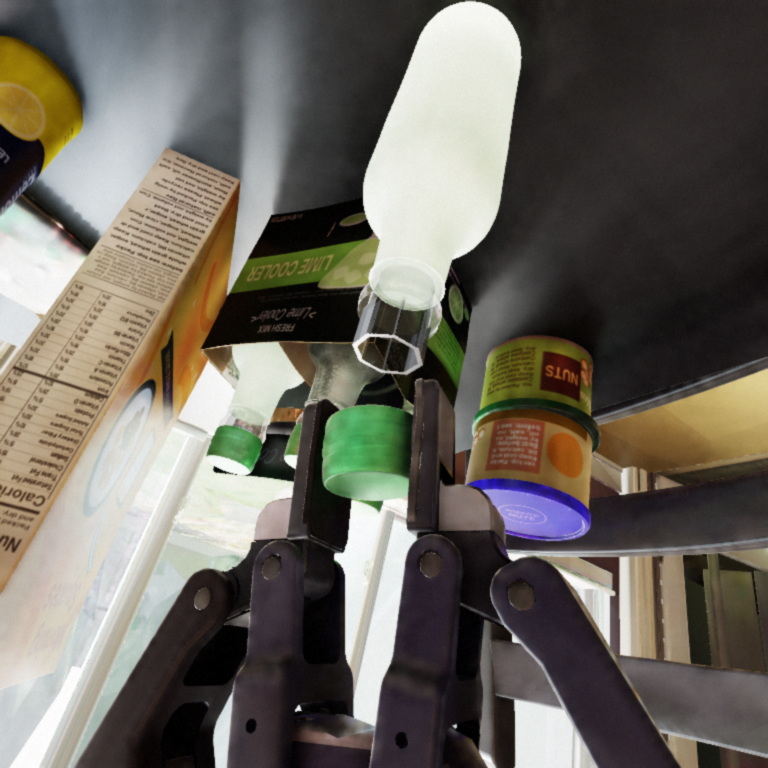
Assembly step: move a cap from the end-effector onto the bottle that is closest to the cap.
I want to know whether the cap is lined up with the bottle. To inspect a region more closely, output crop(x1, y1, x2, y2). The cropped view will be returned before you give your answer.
crop(280, 300, 510, 530)
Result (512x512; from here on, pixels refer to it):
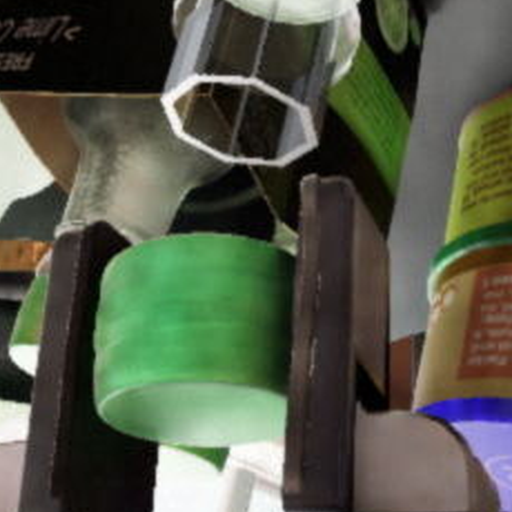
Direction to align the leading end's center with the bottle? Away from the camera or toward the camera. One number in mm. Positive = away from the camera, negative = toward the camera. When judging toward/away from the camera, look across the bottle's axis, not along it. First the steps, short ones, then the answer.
Leading end at (209, 277), bottle at (239, 122)
Gap along the axis ≈ 22.1 mm
Pushed straight on, it lands at (248, 128)
Its miss has a component of 3.1 px away from the camera
Scale that way ≈ 4.13 px/mm
Offset = 3.1 / 4.13 = 0.8 mm
So: -0.8
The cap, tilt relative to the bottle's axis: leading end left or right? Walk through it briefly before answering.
Leading end at (209, 277)
10 mm back along its center line: (206, 354)
If it were straight, that would be at (188, 352)
The difference has a component of 17.6 px right
At about 8.56 px/mm, that's 17.6 / 8.56 = 2.1 mm
Its back end leans asin(2.1 / 10) = 12° that way, so its leading end points left
So: left
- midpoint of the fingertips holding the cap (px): (218, 233)
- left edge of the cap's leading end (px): (102, 269)
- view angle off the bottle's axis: 57°
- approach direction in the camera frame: [0.22, -0.84, 0.49]
